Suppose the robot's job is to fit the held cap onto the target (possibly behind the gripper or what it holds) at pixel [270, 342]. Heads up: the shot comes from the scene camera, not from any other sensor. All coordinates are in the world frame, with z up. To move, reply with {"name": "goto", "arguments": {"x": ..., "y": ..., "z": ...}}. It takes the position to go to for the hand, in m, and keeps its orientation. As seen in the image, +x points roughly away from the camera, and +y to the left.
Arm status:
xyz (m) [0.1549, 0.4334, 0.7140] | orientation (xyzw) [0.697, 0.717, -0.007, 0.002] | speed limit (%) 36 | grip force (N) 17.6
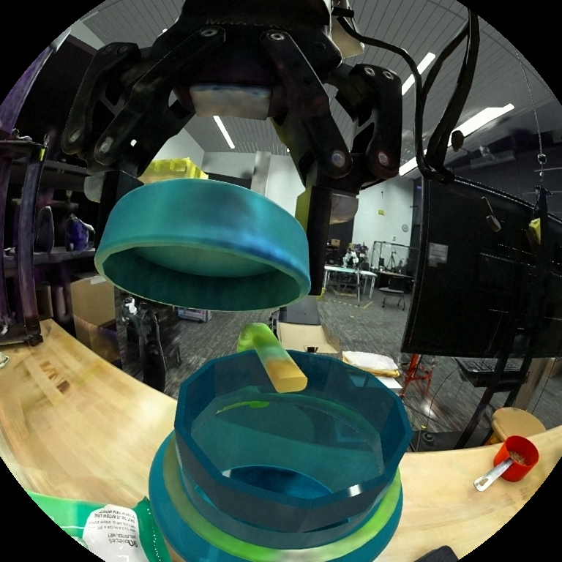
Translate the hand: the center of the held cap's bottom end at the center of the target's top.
{"name": "goto", "arguments": {"x": 0.1570, "y": 0.4089, "z": 0.6977}}

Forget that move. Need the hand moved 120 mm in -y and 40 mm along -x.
{"name": "goto", "arguments": {"x": 0.1149, "y": 0.3134, "z": 0.7140}}
